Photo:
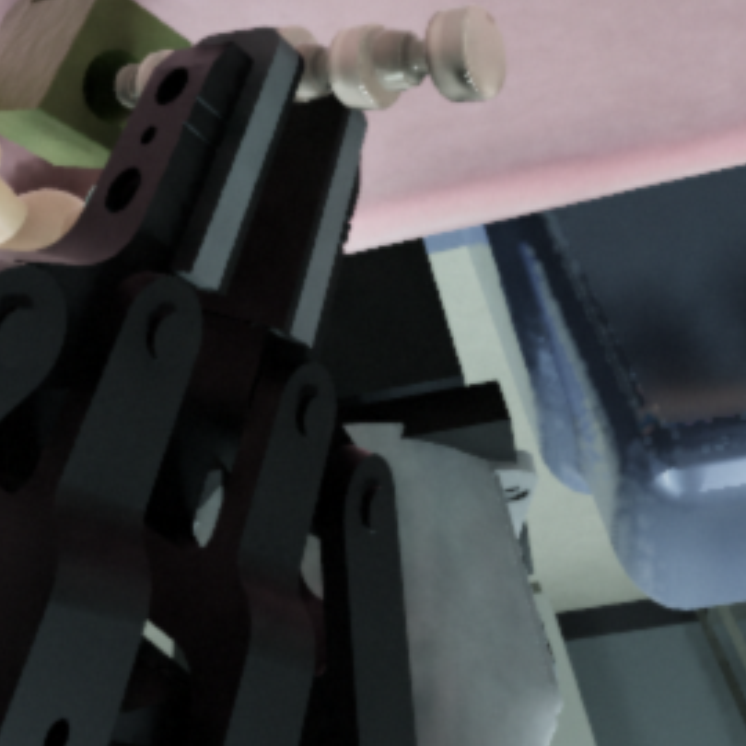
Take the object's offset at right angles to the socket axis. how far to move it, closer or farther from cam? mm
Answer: closer, 1.8 mm
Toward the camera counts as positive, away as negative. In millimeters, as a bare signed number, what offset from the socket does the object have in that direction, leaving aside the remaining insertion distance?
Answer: -1.8
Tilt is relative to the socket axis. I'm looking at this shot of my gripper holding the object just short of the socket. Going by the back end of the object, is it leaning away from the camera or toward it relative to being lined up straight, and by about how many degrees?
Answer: Away from the camera, 3°
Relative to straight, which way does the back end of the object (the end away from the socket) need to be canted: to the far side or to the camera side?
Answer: Camera side
